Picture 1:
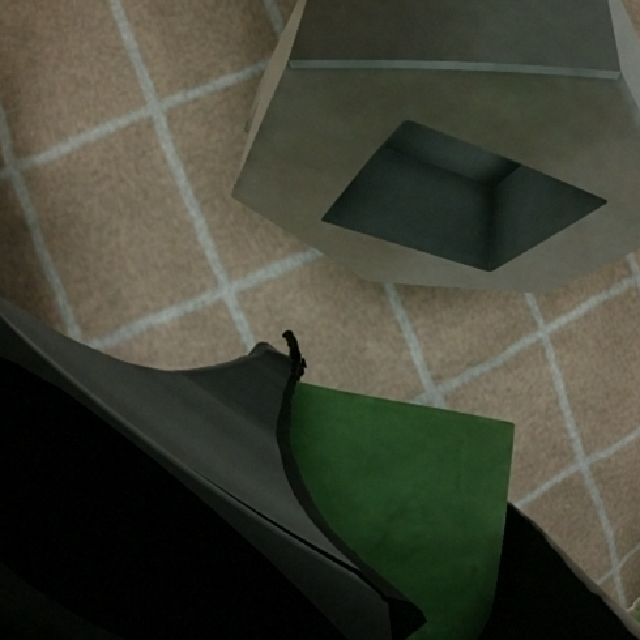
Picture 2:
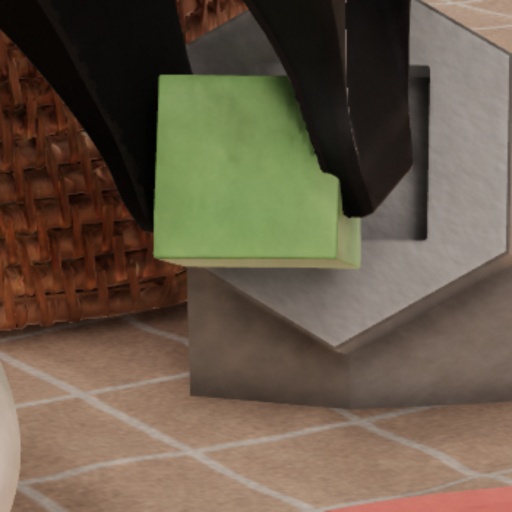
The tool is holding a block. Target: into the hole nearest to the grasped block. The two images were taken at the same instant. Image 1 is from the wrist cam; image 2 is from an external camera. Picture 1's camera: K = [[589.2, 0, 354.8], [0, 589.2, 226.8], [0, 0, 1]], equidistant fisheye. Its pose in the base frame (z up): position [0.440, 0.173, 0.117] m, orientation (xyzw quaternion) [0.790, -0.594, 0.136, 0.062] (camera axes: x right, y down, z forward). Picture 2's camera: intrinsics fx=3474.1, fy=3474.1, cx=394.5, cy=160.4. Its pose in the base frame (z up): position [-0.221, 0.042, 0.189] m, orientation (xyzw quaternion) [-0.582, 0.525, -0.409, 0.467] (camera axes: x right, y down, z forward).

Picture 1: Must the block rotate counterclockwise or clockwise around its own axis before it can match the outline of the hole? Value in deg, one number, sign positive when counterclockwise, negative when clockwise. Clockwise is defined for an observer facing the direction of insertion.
0

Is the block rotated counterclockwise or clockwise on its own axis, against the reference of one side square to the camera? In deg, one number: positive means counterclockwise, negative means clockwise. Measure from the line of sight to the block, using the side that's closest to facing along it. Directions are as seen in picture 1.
-20

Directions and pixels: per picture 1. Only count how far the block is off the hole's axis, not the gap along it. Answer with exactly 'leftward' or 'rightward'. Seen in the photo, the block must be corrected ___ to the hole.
rightward

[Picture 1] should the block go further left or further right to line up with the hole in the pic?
further right

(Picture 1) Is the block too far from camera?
Yes

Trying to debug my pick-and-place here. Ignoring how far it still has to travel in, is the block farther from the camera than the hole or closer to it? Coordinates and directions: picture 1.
Farther
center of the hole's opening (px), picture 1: (455, 211)
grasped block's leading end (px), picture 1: (360, 408)
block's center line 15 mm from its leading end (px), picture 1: (345, 503)
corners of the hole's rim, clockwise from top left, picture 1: (402, 117), (610, 201), (489, 272), (319, 220)
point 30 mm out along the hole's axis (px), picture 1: (438, 389)
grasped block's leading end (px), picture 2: (273, 181)
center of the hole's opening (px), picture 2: (339, 151)
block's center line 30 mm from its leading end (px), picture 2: (250, 166)
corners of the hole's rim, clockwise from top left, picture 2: (252, 63), (430, 64), (427, 241), (247, 239)
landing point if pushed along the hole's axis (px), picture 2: (297, 196)
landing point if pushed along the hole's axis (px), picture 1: (389, 217)

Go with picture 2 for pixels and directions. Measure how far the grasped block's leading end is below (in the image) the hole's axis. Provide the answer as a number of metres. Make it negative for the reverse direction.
+0.009

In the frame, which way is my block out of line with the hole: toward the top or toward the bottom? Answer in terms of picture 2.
bottom
